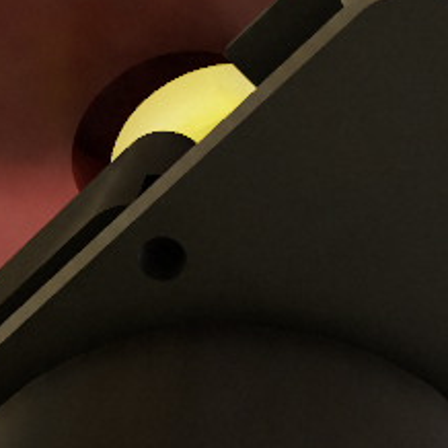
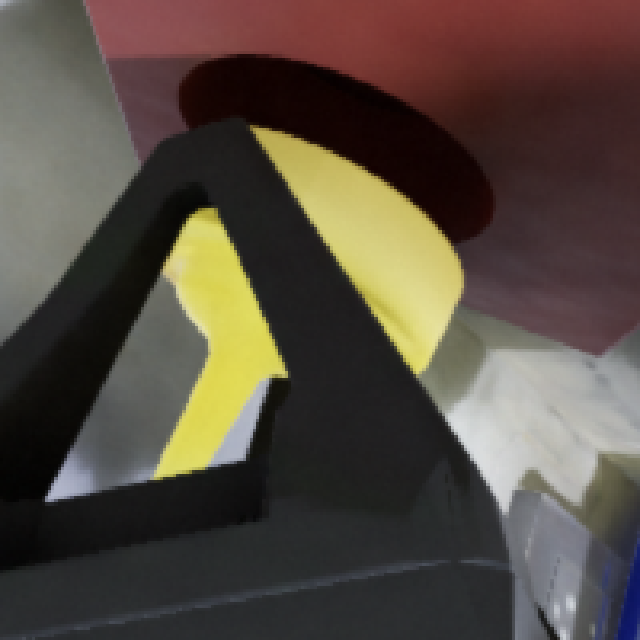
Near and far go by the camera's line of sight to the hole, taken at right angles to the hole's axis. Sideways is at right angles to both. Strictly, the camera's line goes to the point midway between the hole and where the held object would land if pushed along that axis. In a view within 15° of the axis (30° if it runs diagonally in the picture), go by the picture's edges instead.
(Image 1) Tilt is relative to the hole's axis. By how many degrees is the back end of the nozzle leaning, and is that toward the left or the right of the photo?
2°, toward the left.

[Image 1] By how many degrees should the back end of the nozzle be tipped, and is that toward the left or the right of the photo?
2°, toward the right.

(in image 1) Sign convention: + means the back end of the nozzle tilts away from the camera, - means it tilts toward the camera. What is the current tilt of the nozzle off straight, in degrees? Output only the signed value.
+4

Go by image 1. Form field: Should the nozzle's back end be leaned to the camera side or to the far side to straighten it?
The back end should be leaned 4° to the camera side.

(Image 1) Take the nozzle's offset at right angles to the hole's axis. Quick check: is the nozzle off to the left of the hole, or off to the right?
It's off to the right.
